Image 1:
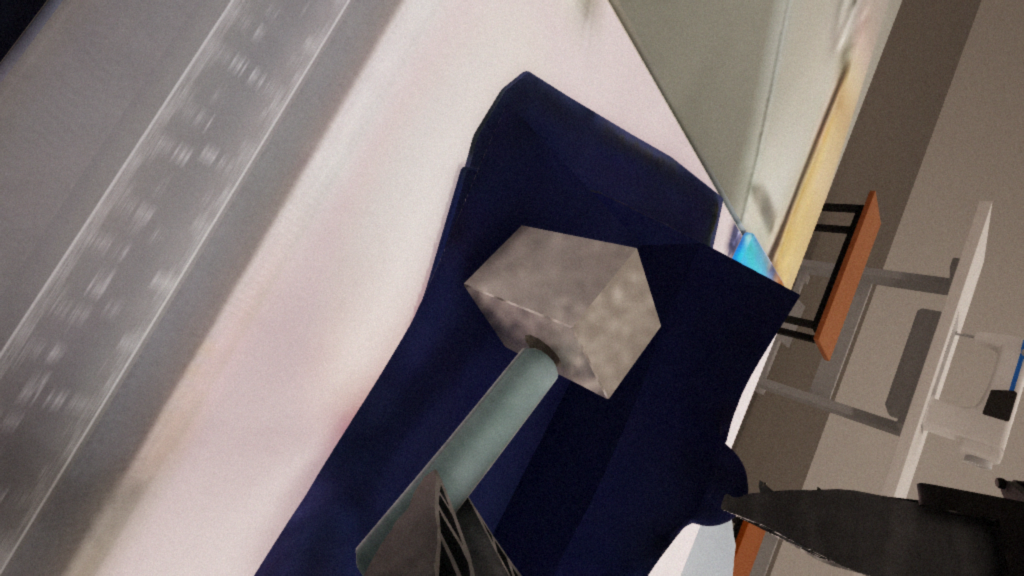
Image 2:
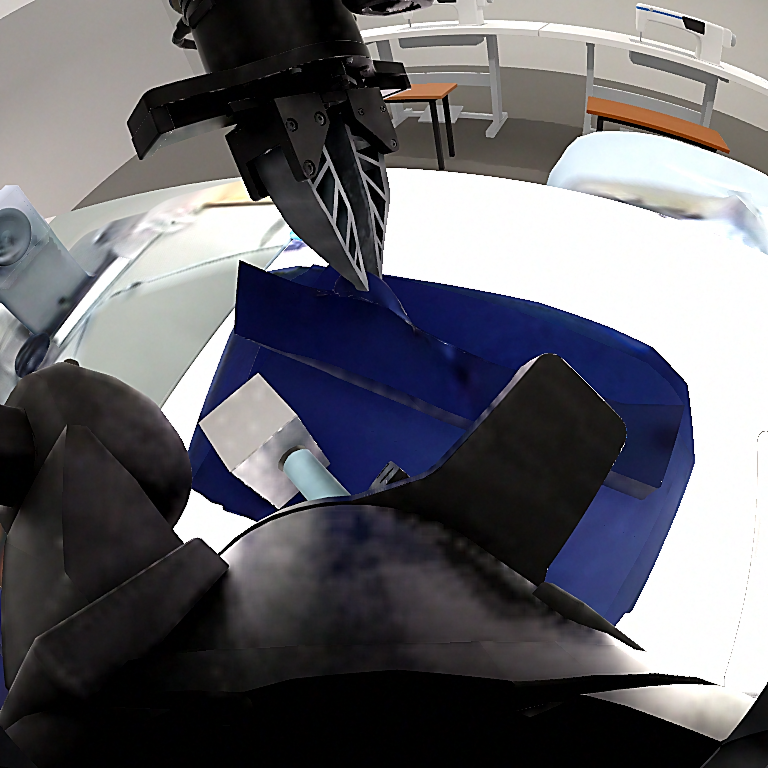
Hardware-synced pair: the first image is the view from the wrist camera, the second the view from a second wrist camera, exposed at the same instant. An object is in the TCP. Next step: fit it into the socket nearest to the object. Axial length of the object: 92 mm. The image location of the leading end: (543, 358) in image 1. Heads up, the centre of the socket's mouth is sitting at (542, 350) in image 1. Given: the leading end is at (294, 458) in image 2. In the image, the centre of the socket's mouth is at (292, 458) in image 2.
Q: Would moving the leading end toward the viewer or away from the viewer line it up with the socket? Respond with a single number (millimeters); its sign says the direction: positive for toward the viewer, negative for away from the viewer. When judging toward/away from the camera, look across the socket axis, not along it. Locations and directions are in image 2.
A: -2.2
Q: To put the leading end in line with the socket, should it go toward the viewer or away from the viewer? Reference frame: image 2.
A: Away
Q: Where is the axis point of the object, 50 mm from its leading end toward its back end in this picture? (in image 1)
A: (459, 464)
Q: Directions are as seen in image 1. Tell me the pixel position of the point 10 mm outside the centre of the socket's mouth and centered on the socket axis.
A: (527, 369)
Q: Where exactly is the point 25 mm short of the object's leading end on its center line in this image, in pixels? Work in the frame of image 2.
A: (322, 490)
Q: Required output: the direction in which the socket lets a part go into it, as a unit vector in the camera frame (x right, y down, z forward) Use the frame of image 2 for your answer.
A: [-0.68, -0.54, 0.50]
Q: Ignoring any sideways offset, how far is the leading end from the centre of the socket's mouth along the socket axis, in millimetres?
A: 2.3 mm
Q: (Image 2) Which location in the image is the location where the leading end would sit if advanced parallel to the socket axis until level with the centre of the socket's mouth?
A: (292, 456)
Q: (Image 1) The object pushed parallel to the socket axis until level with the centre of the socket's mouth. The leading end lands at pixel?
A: (547, 354)
